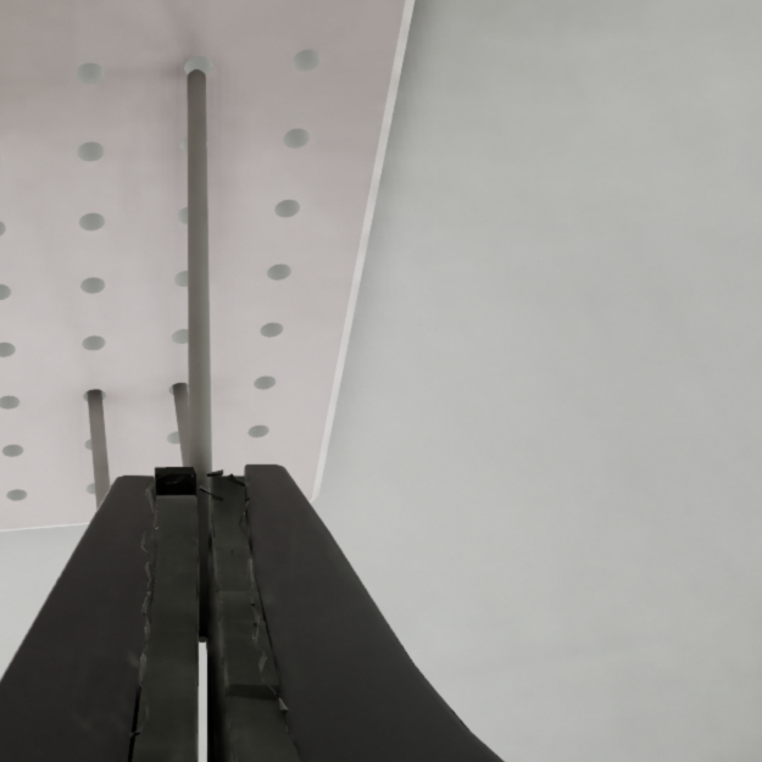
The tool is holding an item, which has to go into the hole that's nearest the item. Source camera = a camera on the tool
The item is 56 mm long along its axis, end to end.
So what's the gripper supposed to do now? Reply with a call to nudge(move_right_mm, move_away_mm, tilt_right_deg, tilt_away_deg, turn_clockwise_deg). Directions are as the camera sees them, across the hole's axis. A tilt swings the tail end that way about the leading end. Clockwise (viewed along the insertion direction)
nudge(0.3, 0.1, 6, 0, 0)
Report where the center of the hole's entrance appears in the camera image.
(198, 66)
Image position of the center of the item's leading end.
(196, 72)
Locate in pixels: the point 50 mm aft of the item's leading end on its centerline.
(201, 565)
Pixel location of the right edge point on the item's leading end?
(205, 71)
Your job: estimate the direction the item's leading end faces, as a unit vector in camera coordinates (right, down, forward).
[0.01, -0.77, 0.64]
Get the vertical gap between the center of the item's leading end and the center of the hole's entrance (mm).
1 mm
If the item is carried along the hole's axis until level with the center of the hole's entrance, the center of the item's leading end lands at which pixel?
(195, 66)
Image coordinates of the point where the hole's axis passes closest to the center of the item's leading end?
(199, 72)
